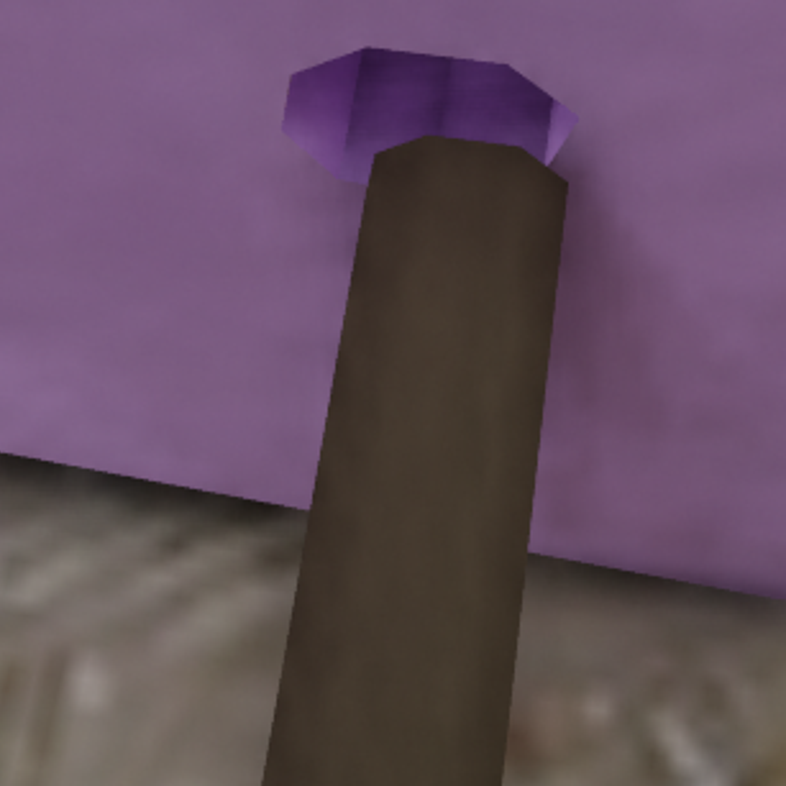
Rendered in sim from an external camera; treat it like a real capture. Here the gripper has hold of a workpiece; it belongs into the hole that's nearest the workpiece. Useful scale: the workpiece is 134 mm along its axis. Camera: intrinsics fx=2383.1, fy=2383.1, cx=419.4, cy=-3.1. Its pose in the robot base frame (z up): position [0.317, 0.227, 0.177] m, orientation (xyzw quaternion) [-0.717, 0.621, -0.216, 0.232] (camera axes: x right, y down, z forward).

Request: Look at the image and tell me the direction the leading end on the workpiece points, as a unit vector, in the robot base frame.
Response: [1.00, 0.01, -0.08]
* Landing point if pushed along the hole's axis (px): (471, 150)
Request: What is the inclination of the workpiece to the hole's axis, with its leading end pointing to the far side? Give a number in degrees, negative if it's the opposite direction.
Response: 5
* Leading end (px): (465, 188)
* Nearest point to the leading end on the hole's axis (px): (420, 164)
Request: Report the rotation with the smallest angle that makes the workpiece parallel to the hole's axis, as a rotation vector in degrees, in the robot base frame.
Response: [0, -5, 0]
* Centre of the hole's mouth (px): (427, 125)
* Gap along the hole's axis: 3 mm
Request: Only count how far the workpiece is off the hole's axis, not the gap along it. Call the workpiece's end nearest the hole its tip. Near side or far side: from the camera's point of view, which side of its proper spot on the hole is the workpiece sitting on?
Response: Far side
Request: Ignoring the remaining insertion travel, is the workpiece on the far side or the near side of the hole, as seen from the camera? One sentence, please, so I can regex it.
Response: It is on the far side.
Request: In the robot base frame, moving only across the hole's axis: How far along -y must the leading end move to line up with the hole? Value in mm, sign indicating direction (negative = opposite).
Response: -3
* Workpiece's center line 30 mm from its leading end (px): (398, 655)
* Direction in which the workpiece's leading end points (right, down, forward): [0.13, -0.74, 0.66]
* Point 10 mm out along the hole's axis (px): (403, 270)
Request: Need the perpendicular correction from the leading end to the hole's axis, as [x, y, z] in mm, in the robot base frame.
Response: [0.0, 2.7, 2.0]
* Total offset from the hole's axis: 3 mm
